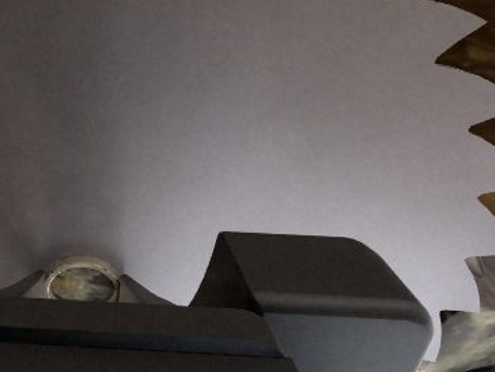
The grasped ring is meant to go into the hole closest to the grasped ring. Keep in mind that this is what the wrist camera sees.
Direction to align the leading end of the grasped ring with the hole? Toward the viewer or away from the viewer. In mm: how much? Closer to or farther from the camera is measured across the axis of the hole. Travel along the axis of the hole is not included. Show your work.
Leading end at (82, 285), hole at (81, 282)
Gap along the axis ≈ 2.3 mm
Pushed straight in, it lands at (82, 279)
Its miss has a component of 3.0 px toward the viewer
Scale that way ≈ 1.71 px/mm
Offset = 3.0 / 1.71 = 1.8 mm
Answer: away, 1.8 mm
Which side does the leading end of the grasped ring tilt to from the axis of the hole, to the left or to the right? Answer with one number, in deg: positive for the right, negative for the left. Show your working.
Leading end at (82, 285)
10 mm back along its center line: (81, 310)
If it were straight, that would be at (80, 311)
The difference has a component of 0.2 px to the right
At about 2.75 px/mm, that's 0.2 / 2.75 = 0.1 mm
Its back end leans asin(0.1 / 10) = 1° that way, so its leading end points to the left
Answer: -1
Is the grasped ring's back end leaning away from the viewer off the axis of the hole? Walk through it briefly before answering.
If it were straight, the grasped ring would be seen about 55° from end-on
It's seen about 51° from end-on
Its back end leans 55 - 51 = 4° toward the viewer, so its leading end points away from the viewer
Answer: no
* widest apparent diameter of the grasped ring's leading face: 78 px
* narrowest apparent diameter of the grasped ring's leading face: 57 px
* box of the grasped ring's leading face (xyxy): [43, 255, 121, 312]
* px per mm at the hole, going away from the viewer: 1.7
